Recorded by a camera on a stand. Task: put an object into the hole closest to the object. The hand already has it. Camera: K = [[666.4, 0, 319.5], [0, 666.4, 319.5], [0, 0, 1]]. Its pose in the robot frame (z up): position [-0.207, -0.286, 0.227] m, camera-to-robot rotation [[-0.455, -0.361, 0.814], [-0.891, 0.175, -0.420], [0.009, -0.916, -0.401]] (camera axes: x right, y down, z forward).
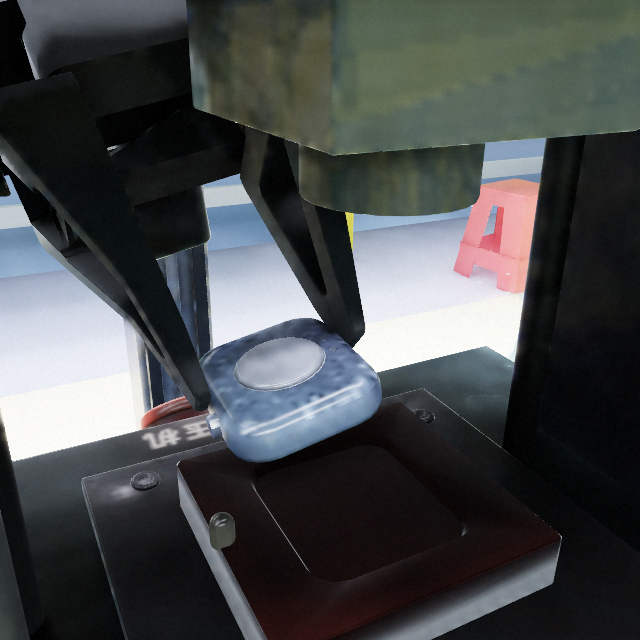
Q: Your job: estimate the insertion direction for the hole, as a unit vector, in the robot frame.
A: [0.00, 0.00, -1.00]

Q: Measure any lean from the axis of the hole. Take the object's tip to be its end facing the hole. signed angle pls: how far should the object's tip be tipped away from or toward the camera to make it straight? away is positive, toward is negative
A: -6°

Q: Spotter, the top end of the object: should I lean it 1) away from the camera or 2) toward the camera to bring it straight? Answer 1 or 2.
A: 1

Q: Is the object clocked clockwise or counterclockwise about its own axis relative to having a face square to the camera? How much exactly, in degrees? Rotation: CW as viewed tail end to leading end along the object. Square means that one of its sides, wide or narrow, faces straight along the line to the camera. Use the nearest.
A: 14° counterclockwise

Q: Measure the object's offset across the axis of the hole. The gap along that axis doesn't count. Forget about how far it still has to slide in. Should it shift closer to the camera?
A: No

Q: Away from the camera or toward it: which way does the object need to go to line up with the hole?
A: away

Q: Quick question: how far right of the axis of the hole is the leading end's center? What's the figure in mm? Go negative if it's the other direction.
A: -18

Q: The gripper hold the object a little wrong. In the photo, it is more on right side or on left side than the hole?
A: Left side

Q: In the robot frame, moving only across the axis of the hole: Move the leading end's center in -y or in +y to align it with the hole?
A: -y
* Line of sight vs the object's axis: 55°

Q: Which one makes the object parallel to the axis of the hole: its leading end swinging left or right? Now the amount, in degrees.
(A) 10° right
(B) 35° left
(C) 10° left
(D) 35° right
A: C

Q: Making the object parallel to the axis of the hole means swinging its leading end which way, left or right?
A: Left

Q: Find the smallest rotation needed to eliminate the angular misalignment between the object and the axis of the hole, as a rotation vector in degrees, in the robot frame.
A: [12, 0, 0]
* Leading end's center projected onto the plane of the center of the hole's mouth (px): [288, 499]
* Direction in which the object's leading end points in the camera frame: [0.17, 0.86, 0.48]

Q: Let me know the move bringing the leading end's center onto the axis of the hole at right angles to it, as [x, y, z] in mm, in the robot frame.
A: [-6.9, -17.0, 0.0]
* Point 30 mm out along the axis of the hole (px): [358, 401]
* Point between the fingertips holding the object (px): [283, 373]
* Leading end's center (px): [287, 396]
